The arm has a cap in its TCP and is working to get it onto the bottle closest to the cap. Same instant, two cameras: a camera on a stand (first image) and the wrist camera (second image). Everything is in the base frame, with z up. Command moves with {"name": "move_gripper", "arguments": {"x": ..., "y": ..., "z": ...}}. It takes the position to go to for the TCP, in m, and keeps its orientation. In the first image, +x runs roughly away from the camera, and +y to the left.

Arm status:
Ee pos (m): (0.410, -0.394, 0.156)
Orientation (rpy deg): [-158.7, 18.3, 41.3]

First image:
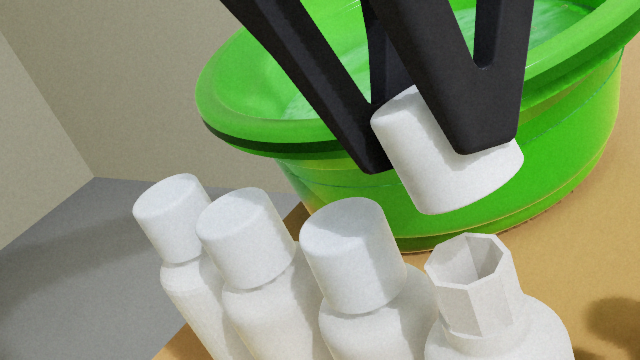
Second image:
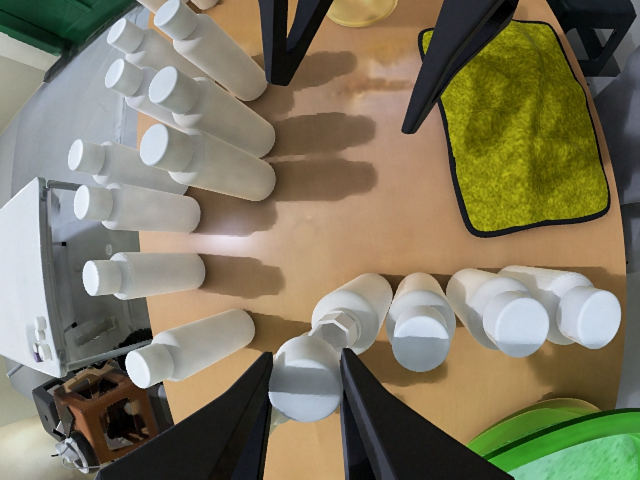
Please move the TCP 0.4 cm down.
{"name": "move_gripper", "arguments": {"x": 0.410, "y": -0.394, "z": 0.152}}
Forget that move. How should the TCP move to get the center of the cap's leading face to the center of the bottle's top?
{"name": "move_gripper", "arguments": {"x": 0.410, "y": -0.388, "z": 0.137}}
